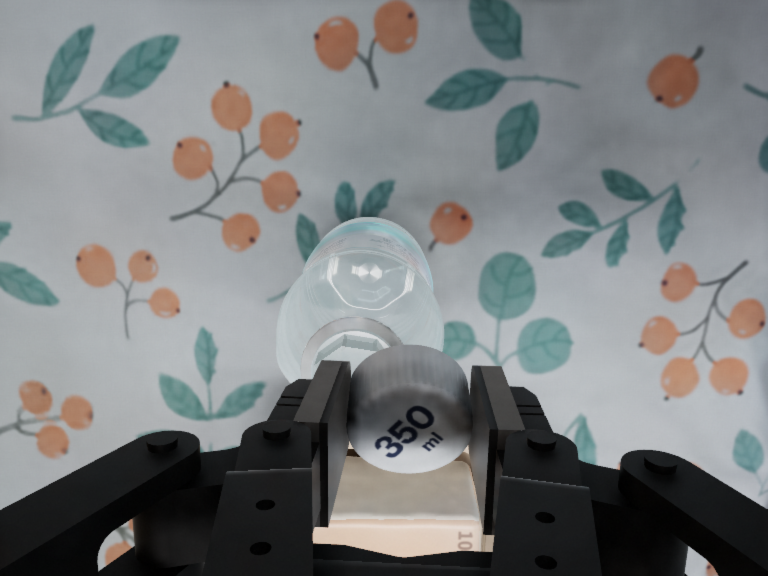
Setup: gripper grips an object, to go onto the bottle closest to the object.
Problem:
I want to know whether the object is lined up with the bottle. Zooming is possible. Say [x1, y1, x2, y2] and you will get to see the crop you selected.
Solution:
[240, 200, 560, 520]
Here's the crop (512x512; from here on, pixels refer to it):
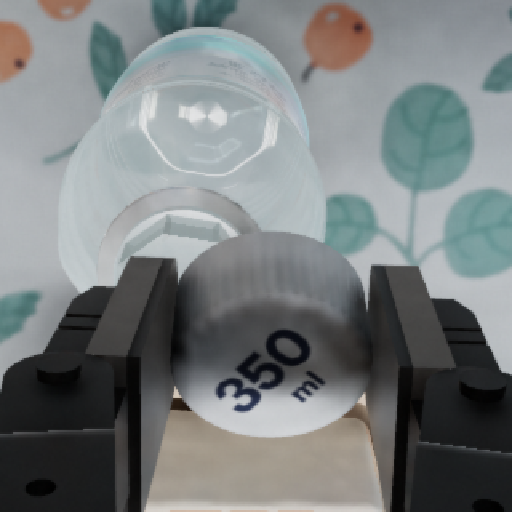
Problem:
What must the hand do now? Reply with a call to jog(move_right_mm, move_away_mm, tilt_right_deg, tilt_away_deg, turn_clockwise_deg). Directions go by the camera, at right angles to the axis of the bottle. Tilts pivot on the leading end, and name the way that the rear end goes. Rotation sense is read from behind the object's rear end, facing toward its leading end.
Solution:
jog(-14.5, 6.0, -1, -21, 0)
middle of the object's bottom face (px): [269, 304]
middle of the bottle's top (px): [180, 300]
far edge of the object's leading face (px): [264, 370]
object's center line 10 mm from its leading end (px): [271, 351]
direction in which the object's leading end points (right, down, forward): [0.00, -0.56, 0.83]
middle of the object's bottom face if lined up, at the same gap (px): [175, 336]
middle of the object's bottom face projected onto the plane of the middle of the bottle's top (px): [266, 271]
